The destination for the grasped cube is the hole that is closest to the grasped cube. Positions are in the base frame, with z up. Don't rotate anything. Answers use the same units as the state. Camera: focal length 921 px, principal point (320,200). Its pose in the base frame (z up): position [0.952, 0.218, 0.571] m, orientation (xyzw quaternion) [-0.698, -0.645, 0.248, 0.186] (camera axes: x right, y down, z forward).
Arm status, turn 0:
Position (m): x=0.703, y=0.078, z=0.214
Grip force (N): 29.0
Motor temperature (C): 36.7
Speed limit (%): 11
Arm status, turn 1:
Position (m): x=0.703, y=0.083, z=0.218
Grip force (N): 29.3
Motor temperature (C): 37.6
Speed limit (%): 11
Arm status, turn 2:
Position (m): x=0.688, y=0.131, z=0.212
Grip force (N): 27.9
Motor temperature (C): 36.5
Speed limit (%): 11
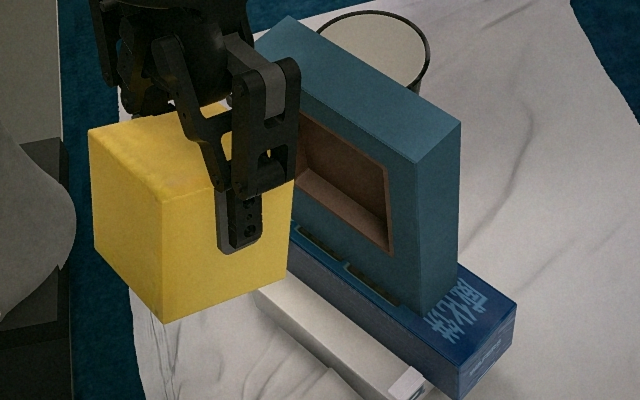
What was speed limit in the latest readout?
11%

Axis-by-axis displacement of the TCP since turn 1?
x=-0.015, y=0.048, z=-0.006

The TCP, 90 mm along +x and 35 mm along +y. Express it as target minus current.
x=0.090, y=0.035, z=0.000
